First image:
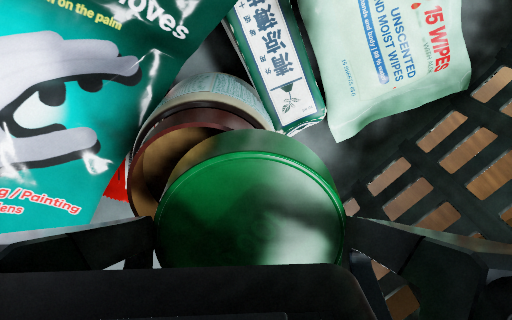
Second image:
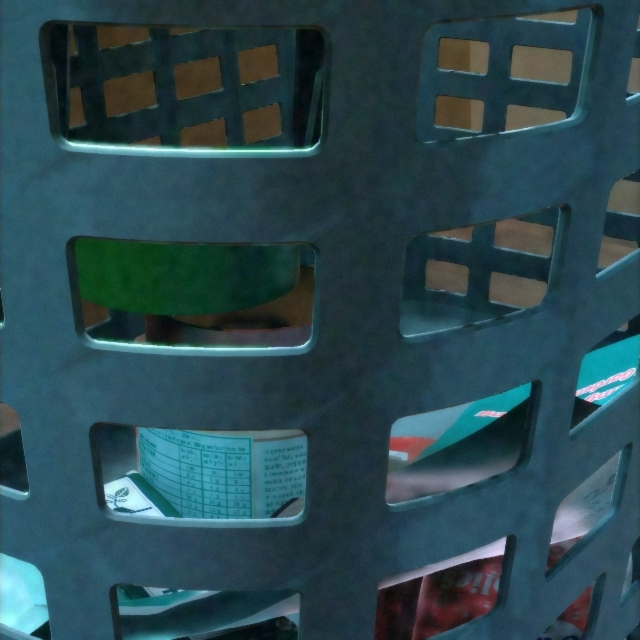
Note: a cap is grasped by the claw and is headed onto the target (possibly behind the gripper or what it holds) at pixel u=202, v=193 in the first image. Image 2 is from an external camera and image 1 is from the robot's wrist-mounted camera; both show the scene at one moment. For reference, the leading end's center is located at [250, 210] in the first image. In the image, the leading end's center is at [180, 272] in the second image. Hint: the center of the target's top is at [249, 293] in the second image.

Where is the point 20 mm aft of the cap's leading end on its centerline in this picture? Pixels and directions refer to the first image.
[250, 241]
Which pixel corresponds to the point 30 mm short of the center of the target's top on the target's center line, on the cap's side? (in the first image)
[194, 239]
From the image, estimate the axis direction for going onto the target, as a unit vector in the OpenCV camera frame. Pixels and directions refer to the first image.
[-0.04, -0.41, 0.91]
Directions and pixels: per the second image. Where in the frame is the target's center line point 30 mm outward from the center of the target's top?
[247, 190]
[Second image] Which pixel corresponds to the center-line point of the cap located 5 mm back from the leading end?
[180, 255]
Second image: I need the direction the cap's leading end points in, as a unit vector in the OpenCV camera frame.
[-0.04, 0.93, 0.37]
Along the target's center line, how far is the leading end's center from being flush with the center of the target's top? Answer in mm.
5.5 mm
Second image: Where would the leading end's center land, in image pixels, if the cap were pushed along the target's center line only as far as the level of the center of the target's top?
[181, 290]
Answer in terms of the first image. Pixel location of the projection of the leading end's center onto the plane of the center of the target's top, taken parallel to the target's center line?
[250, 203]
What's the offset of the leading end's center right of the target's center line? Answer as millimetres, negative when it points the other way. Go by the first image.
19.2
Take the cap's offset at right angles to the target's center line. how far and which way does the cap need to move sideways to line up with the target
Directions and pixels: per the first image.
19.2 mm left
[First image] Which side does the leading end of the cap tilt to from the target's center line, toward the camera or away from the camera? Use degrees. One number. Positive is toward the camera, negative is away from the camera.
-0.7
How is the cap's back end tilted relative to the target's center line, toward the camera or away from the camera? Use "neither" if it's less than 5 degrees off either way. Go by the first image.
neither
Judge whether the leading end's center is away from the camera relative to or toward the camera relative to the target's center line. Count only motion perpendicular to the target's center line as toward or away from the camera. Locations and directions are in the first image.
Away
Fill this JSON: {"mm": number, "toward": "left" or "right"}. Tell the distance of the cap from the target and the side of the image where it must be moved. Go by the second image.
{"mm": 19.1, "toward": "right"}
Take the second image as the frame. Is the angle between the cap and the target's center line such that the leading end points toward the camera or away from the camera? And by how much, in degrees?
Away, 0.7 degrees
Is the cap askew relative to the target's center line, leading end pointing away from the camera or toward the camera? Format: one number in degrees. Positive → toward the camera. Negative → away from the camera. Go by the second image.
-0.7
